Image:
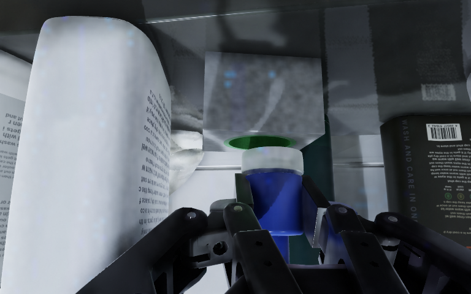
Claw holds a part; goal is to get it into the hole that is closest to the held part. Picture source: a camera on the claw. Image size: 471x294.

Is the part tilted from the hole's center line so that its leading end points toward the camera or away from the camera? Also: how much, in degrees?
Away, 4°

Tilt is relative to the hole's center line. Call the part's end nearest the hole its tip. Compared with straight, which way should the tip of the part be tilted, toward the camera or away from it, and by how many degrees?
Toward the camera, 4°

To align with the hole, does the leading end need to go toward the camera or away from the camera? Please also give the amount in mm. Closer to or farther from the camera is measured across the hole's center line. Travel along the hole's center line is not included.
Can't tell exactly from this view: probably between 1.0 mm toward and 10.0 mm away. A closer look or another angle would help.
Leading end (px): (271, 154)
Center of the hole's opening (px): (259, 143)
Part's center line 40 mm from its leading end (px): (273, 230)
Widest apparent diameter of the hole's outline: 62 px
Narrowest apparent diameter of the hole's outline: 14 px
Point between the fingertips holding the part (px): (270, 191)
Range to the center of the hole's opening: 17.1 cm
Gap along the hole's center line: 6.5 mm
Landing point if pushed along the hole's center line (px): (271, 143)
